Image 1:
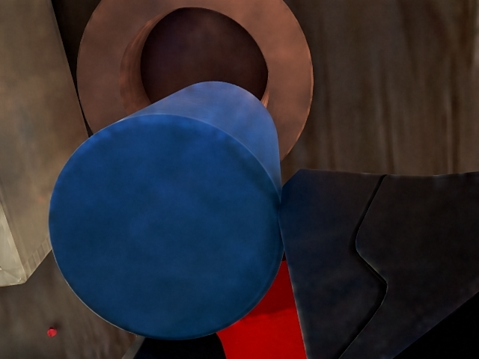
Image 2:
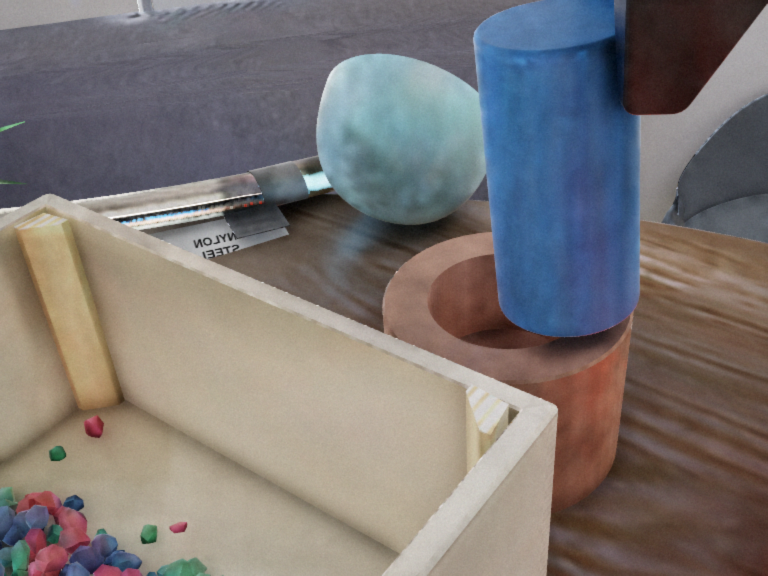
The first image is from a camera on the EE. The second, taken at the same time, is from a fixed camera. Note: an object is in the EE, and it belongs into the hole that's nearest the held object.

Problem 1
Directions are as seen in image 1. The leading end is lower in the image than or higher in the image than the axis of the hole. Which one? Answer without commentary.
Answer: Lower
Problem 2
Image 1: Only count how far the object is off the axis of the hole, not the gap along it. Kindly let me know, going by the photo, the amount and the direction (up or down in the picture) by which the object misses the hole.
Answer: Down, 13.0 mm
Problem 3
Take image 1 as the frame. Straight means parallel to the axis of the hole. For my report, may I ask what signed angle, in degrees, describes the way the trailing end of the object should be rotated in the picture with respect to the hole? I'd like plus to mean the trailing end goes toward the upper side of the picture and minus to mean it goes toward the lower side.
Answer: -6°
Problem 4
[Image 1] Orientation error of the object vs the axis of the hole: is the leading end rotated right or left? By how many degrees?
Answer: Right, 1°
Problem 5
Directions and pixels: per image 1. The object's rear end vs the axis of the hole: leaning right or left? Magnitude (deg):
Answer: Left, 1°
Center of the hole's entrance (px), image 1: (194,86)
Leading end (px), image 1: (214,145)
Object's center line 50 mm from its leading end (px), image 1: (176,208)
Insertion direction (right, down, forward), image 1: [0.04, -0.35, 0.94]
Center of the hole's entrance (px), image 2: (505,298)
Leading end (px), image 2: (568,297)
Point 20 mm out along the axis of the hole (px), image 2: (507,222)
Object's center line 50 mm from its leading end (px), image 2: (556,74)
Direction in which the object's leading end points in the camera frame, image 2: [0.15, 0.83, 0.54]
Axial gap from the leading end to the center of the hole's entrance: 3.9 mm
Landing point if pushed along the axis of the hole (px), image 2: (567,311)
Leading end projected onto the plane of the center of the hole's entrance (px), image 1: (215,140)
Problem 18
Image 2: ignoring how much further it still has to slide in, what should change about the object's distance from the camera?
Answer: make it farther
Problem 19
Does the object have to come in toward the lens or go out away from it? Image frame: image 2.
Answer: out
